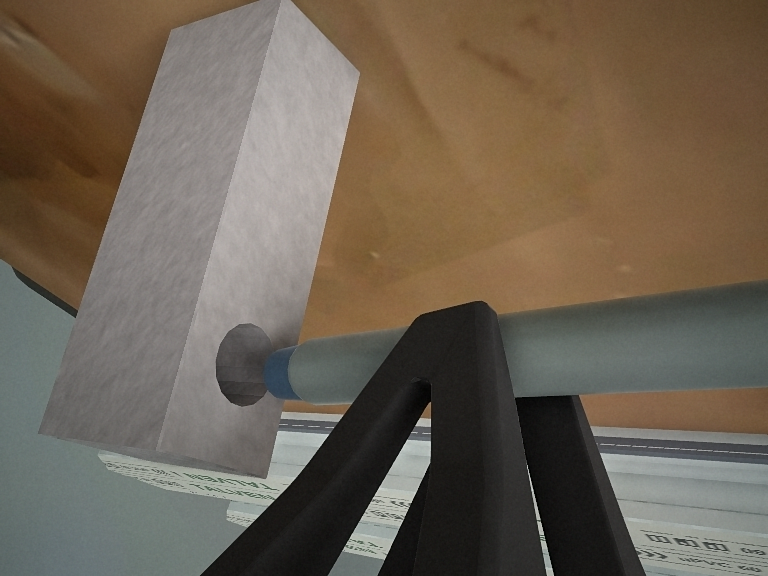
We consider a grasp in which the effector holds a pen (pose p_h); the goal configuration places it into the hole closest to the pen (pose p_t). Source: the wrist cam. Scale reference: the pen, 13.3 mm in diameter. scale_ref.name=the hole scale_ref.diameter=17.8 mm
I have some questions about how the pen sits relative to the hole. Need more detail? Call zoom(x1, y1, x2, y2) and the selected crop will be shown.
zoom(150, 220, 490, 560)
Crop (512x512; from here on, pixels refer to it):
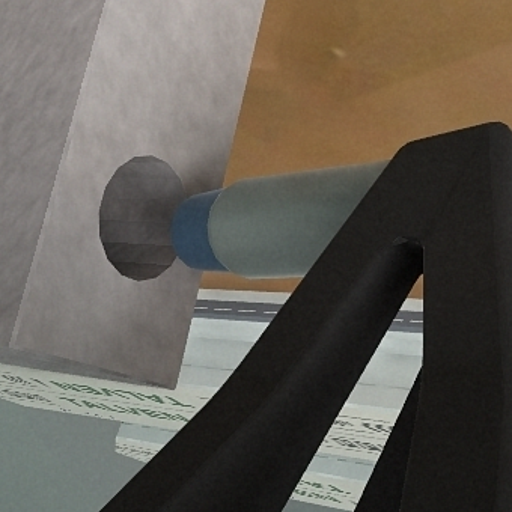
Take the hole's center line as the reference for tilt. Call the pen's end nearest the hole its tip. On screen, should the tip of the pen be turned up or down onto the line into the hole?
up
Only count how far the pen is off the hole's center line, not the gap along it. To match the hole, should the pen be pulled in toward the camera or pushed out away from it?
Pulled in
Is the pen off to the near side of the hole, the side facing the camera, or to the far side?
far
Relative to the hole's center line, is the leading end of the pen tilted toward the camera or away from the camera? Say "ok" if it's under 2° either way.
Away
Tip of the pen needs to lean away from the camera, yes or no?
No
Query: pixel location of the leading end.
(202, 232)
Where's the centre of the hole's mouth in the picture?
(145, 217)
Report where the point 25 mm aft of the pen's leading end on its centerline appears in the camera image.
(323, 221)
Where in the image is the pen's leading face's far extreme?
(232, 232)
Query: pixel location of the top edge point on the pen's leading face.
(202, 193)
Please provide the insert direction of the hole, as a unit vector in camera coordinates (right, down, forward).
[-0.82, 0.03, 0.56]
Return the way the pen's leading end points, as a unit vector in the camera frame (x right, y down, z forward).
[-0.70, 0.13, 0.70]
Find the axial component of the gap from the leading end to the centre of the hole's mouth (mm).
9 mm
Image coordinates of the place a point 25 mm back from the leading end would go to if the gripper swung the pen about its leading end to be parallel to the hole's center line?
(348, 239)
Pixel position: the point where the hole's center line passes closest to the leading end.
(191, 219)
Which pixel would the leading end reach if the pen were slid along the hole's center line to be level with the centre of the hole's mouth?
(155, 230)
